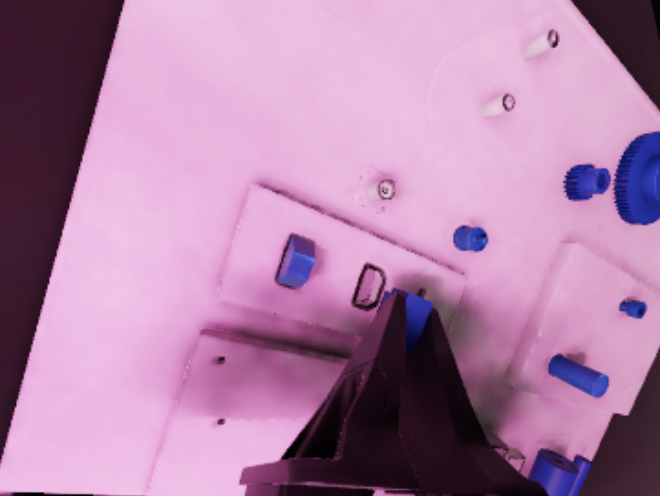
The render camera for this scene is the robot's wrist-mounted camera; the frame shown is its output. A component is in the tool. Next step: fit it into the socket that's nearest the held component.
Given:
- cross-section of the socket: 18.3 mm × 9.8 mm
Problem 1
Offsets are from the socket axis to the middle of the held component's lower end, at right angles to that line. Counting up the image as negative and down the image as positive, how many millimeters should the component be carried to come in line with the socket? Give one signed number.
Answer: -6.5 mm
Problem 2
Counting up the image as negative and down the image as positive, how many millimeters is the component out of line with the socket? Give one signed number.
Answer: +6.5 mm
